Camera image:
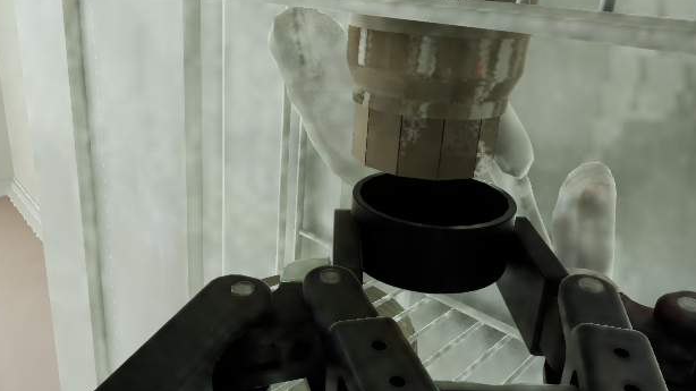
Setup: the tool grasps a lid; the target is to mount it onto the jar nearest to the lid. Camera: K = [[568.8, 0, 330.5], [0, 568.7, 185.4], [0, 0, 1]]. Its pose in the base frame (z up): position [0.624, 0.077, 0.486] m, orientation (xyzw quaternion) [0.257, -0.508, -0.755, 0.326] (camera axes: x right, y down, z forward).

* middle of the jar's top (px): (421, 157)
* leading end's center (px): (433, 195)
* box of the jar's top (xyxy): [353, 138, 491, 181]
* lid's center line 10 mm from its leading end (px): (429, 227)
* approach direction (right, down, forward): [0.06, -0.93, -0.35]
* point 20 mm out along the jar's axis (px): (413, 222)
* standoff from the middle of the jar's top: 8.8 mm
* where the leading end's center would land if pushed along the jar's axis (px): (436, 164)
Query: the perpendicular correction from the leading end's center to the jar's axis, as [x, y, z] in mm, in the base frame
[-2.4, 6.5, 0.0]
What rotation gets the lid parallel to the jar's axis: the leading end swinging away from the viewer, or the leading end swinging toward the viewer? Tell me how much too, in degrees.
1° away
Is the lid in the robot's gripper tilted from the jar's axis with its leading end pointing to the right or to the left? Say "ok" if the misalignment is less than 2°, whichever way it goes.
ok
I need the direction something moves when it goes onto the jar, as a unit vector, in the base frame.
[0.00, 0.00, -1.00]
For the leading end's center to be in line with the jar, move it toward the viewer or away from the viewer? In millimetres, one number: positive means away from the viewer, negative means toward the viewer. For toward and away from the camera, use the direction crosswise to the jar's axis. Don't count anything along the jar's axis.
5.3
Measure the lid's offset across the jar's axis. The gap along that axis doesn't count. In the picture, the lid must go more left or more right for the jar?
More left
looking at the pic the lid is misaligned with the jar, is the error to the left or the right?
to the right
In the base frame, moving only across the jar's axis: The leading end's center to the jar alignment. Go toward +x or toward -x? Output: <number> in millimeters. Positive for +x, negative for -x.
-2.4
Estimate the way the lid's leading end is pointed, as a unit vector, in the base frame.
[0.02, 0.01, -1.00]
